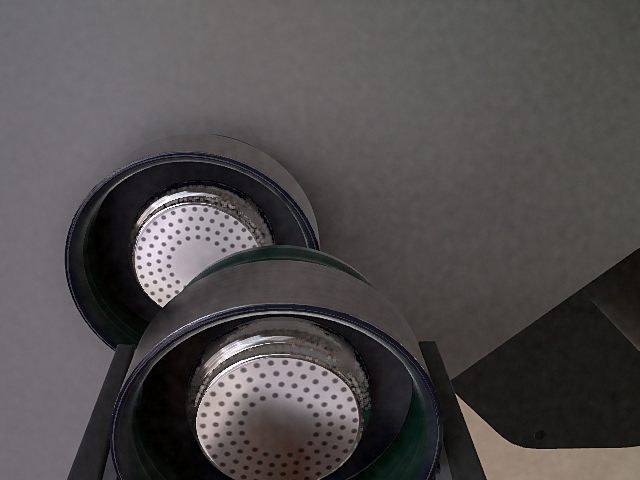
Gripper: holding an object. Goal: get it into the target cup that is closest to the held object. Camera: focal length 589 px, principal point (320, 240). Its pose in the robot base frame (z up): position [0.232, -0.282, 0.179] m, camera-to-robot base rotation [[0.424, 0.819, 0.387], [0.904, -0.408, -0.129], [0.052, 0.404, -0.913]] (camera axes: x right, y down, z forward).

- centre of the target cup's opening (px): (195, 275)
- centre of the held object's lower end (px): (280, 347)
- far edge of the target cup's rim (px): (184, 374)
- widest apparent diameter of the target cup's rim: 246 px
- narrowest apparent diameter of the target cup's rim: 214 px
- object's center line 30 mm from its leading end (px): (279, 425)
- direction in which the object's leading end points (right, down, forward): [-0.06, -0.40, 0.92]

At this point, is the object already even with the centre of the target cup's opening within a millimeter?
no
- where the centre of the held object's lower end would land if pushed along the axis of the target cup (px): (280, 324)
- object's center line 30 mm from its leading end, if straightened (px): (278, 426)
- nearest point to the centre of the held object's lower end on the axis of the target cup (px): (189, 296)

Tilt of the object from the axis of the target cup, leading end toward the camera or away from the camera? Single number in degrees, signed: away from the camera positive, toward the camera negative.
1

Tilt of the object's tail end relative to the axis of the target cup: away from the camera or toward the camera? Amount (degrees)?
toward, 1 degree

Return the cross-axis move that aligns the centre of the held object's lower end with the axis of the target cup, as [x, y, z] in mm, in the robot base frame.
[-23.9, -13.3, 0.0]

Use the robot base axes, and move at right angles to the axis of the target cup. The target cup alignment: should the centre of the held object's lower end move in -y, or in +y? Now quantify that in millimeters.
-y, 13.3 mm

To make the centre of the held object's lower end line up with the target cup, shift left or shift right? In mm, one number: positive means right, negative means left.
-24.7

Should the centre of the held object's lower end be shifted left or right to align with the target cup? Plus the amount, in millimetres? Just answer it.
left, 24.7 mm

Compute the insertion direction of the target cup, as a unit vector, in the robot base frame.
[0.00, 0.00, -1.00]

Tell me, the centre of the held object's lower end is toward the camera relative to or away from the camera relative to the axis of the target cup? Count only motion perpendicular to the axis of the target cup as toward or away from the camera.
away

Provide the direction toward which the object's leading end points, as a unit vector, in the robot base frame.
[0.00, -0.01, -1.00]
